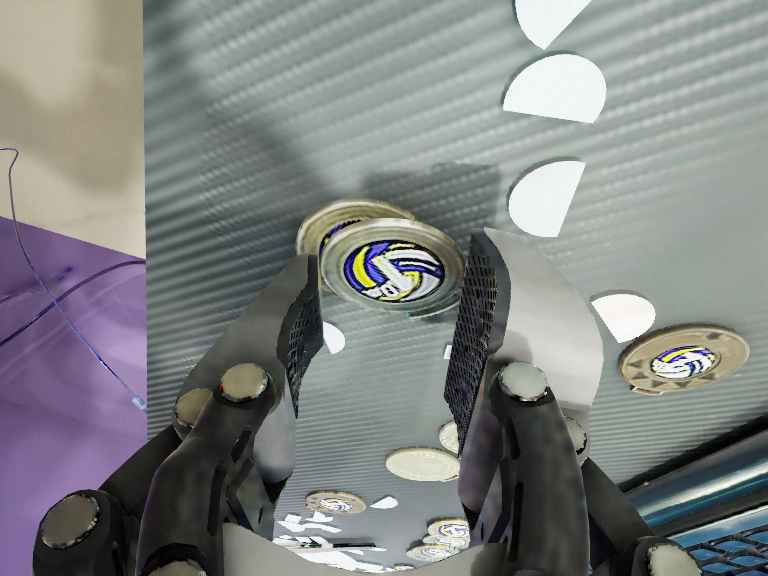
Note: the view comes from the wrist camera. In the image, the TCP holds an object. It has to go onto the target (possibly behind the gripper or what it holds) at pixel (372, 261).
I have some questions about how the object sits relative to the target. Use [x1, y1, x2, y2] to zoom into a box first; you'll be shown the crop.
[240, 120, 600, 480]
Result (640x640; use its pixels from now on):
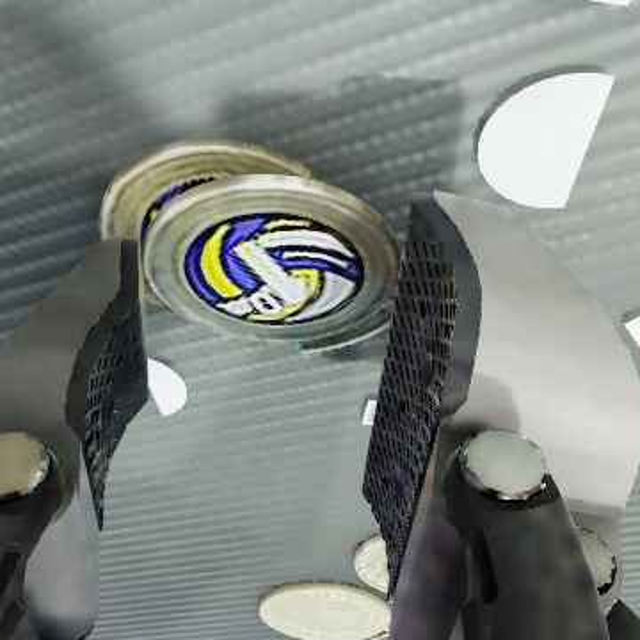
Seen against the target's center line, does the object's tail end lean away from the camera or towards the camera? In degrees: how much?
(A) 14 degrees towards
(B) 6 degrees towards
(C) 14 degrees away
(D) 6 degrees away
D
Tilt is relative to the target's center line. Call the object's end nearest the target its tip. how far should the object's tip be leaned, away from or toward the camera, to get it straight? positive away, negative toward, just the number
+6°
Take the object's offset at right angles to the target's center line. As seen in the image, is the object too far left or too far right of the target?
Too far right
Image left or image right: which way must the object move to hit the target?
Image left
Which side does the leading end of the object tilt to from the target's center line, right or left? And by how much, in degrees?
left, 2 degrees
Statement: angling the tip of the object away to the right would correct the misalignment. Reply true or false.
true
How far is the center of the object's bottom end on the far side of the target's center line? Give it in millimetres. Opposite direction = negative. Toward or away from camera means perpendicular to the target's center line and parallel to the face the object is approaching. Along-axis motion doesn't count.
-1.1
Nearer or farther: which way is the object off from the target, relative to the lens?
Nearer
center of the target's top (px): (234, 250)
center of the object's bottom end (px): (279, 269)
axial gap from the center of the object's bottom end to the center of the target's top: 4.1 mm
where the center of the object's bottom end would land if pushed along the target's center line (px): (281, 251)
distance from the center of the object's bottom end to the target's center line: 7.4 mm
